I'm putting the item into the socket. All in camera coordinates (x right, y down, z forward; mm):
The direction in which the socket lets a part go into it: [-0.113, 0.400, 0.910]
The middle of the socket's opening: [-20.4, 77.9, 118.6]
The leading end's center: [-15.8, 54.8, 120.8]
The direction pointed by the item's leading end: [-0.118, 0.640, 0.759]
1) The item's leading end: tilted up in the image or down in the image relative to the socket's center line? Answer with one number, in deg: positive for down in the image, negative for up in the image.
16
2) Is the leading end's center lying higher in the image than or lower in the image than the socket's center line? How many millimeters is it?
Higher, 22.0 mm
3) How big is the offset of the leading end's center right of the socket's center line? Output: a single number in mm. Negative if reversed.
3.8
